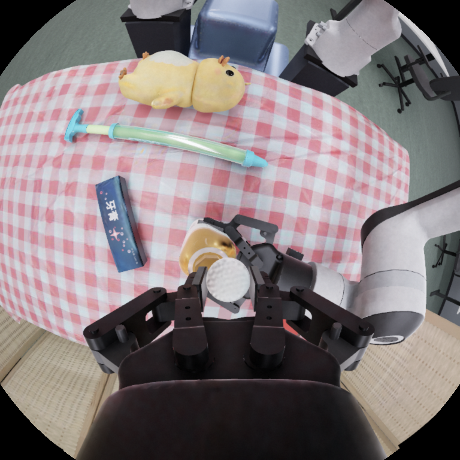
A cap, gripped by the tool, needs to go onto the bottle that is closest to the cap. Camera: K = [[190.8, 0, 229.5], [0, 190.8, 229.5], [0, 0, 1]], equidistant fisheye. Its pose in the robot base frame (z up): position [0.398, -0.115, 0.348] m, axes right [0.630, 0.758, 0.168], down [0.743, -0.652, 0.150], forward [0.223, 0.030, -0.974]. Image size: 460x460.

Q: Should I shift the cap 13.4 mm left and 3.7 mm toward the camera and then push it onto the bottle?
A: No. Swing the cap's back end 5 degrees right and 15 degrees away from the camera, pivoting on its leading end. Then make that move, and push it straight on.
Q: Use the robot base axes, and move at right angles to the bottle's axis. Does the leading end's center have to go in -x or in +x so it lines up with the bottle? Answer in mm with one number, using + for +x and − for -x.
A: -9.1
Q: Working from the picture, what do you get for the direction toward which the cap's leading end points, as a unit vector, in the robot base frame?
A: [0.27, -0.03, -0.96]
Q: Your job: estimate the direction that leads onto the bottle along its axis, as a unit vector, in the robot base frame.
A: [0.00, 0.00, -1.00]
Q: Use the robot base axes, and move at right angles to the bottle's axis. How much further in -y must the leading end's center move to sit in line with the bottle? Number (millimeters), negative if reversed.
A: 10.5
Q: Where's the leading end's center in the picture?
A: (228, 278)
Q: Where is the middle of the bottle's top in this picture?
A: (210, 272)
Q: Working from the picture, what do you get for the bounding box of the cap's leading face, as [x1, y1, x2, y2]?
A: [207, 257, 248, 298]
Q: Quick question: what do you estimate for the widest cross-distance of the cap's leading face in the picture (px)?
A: 42
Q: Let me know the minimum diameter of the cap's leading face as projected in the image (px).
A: 40
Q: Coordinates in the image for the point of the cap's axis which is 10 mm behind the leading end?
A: (228, 280)
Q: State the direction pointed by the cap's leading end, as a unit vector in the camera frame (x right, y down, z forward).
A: [-0.01, 0.07, 1.00]
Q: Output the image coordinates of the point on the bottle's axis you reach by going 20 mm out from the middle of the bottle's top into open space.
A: (212, 281)
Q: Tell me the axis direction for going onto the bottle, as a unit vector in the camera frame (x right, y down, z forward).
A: [-0.17, -0.15, 0.97]
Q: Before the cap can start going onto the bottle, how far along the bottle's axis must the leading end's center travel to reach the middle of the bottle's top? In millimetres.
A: 14.4 mm
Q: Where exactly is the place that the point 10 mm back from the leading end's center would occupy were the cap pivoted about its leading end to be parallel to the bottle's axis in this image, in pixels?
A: (230, 283)
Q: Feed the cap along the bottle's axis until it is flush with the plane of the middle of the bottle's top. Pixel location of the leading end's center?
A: (225, 272)
